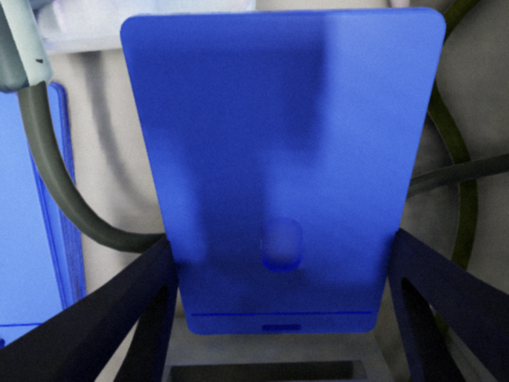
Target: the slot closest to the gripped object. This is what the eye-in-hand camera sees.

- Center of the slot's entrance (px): (262, 372)
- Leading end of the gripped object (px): (281, 329)
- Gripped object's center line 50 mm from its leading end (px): (281, 229)
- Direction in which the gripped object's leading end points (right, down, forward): [0.02, 0.83, 0.56]
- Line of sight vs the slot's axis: 47°
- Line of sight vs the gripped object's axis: 34°
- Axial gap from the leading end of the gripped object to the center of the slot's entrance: 19.8 mm
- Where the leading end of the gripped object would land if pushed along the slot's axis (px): (281, 372)

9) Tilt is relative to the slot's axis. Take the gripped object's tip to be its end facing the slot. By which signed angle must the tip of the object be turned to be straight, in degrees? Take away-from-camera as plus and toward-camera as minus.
-19°

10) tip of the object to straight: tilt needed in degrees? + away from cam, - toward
-19°

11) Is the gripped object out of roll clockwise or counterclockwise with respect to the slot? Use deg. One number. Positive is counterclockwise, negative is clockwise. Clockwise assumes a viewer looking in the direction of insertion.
-2

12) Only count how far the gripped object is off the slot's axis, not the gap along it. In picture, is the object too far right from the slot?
Yes

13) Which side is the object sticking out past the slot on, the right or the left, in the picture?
right

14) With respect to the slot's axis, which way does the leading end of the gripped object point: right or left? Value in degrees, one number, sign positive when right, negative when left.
0
